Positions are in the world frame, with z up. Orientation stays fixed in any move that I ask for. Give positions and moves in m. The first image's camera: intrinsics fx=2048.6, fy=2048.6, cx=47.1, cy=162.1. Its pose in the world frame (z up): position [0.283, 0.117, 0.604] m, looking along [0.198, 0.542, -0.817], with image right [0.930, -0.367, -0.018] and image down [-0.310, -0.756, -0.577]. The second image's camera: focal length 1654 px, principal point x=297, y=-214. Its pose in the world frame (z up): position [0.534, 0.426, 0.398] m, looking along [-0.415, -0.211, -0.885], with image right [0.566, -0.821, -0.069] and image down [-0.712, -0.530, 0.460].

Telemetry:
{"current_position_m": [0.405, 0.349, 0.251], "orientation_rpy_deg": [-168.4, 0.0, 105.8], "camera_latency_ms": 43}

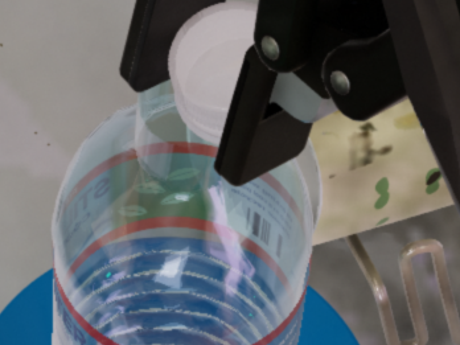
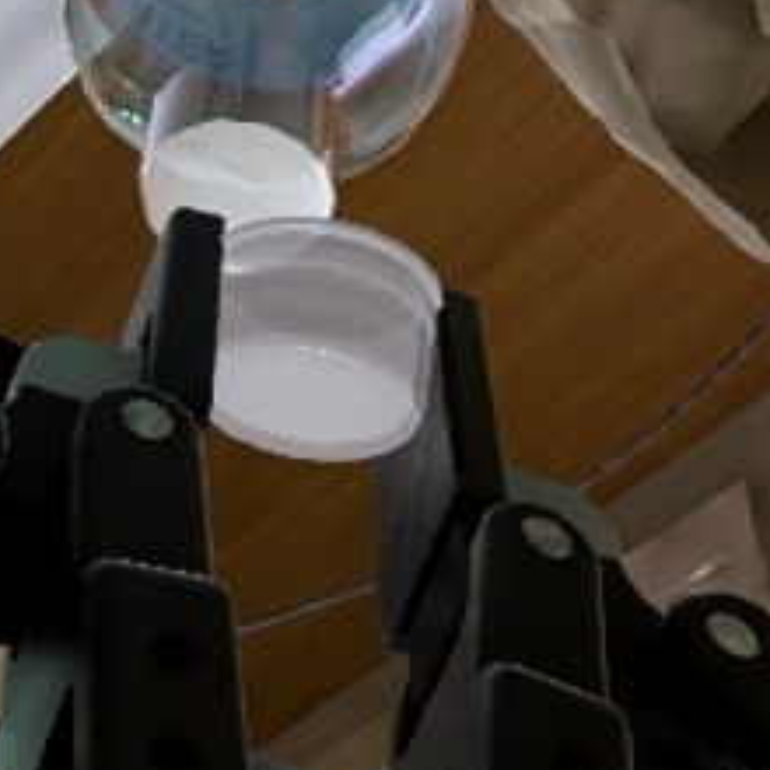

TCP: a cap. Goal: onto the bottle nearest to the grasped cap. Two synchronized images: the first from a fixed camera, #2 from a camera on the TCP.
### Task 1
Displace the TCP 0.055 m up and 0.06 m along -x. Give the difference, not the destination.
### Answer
[-0.060, 0.000, 0.055]
